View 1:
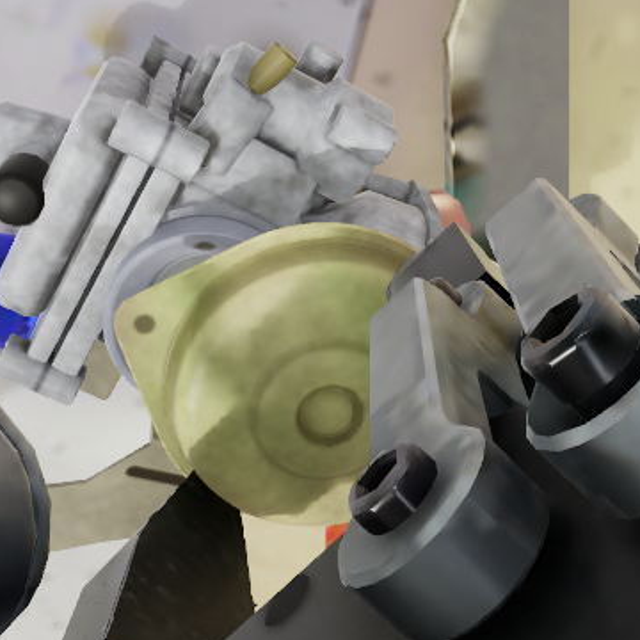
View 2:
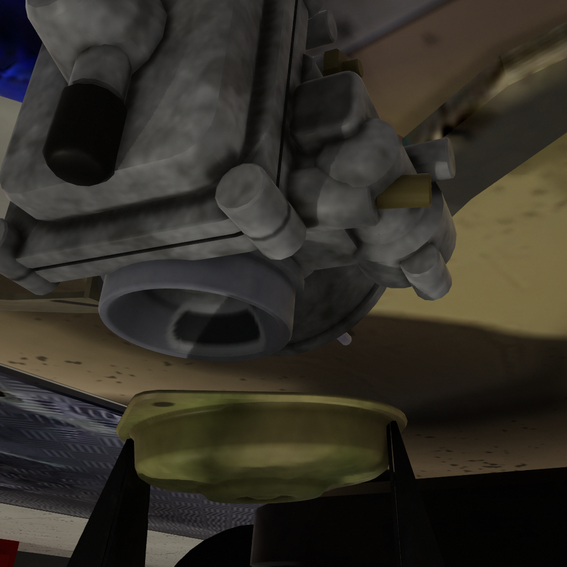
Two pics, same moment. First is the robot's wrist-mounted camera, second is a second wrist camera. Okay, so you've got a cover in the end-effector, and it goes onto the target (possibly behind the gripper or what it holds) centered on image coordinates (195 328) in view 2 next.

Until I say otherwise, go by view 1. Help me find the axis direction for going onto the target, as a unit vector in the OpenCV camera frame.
[-0.06, -0.45, 0.89]
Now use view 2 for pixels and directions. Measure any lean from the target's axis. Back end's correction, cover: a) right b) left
b
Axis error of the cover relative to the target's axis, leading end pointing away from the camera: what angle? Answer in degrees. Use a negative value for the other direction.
-2
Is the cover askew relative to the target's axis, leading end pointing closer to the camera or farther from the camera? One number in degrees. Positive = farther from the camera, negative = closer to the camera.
-2
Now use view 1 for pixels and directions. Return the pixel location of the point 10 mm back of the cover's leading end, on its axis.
(327, 410)
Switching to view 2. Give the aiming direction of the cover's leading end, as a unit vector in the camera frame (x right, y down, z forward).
[-0.04, -0.91, 0.41]
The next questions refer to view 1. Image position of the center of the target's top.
(205, 327)
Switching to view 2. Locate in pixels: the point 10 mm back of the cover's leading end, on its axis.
(264, 485)
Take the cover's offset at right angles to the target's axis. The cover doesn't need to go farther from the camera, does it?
No, it doesn't.
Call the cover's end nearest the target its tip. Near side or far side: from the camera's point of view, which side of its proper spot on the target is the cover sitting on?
Far side
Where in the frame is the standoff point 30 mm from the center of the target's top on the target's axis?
(168, 505)
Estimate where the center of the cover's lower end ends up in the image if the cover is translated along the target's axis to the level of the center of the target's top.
(269, 358)
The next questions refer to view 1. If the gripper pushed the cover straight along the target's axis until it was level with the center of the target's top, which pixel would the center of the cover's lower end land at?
(312, 340)
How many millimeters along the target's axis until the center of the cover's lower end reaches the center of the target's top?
13.7 mm
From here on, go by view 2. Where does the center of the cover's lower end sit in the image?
(262, 429)
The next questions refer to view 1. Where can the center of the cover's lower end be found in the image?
(316, 380)
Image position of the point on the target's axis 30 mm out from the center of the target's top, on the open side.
(197, 421)
